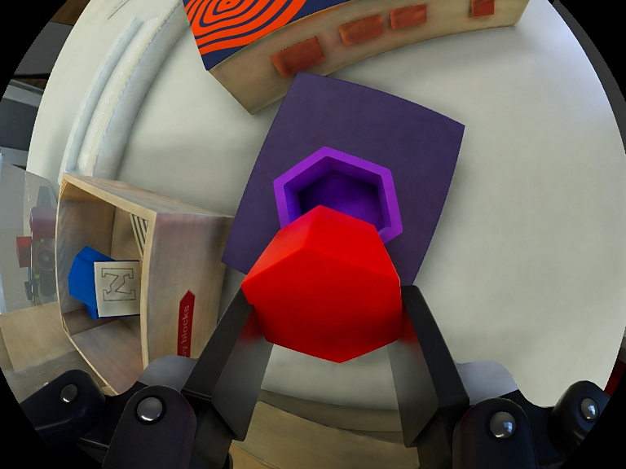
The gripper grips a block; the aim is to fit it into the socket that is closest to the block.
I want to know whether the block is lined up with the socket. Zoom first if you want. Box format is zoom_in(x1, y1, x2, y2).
zoom_in(210, 130, 510, 430)
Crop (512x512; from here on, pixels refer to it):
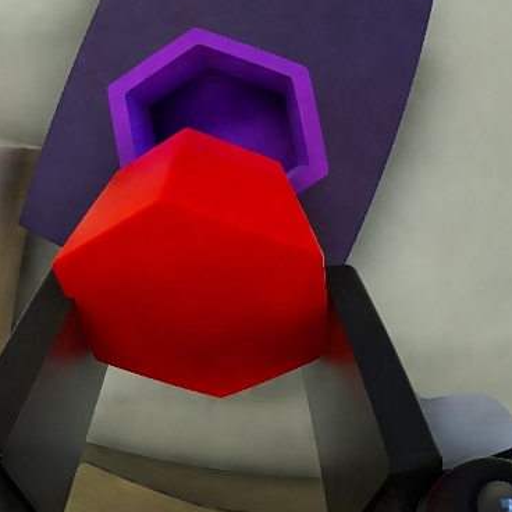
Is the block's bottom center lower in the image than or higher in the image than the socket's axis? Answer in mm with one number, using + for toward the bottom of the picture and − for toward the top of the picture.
17
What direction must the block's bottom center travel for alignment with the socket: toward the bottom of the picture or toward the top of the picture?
up
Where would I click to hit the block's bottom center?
[206, 203]
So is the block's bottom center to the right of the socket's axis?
no
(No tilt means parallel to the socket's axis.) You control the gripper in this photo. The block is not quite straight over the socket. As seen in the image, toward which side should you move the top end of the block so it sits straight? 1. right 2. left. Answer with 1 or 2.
2
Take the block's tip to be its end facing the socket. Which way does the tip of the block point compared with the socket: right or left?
Left
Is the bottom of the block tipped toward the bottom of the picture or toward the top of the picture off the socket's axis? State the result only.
up
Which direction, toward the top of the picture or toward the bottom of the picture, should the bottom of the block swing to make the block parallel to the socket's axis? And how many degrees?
down, 18°
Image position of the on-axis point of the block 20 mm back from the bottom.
[202, 248]
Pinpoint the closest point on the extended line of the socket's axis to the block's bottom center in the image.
[212, 124]
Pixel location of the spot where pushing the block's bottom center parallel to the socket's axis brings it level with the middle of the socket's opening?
[208, 201]
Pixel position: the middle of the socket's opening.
[214, 127]
